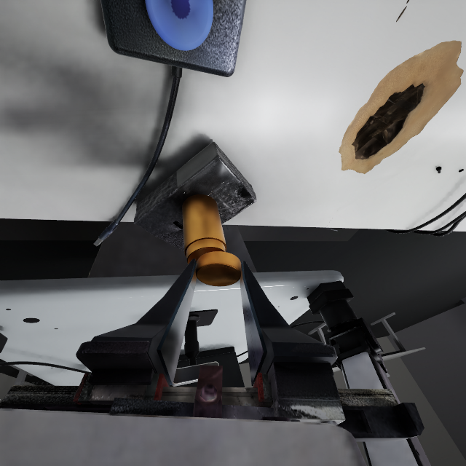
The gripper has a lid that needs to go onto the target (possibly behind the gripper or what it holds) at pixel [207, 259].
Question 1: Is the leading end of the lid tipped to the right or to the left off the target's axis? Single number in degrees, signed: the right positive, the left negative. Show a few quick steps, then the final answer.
Leading end at (219, 264)
10 mm back along its center line: (218, 275)
If it were straight, that would be at (221, 275)
The difference has a component of 2.7 px to the left
At about 1.38 px/mm, that's 2.7 / 1.38 = 2.0 mm
Its tail end leans asin(2.0 / 10) = 12° that way, so its leading end points to the right
Answer: +12
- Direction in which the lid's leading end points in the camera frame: [0.00, -0.74, 0.67]
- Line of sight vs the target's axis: 56°
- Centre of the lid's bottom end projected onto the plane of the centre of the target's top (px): (218, 258)
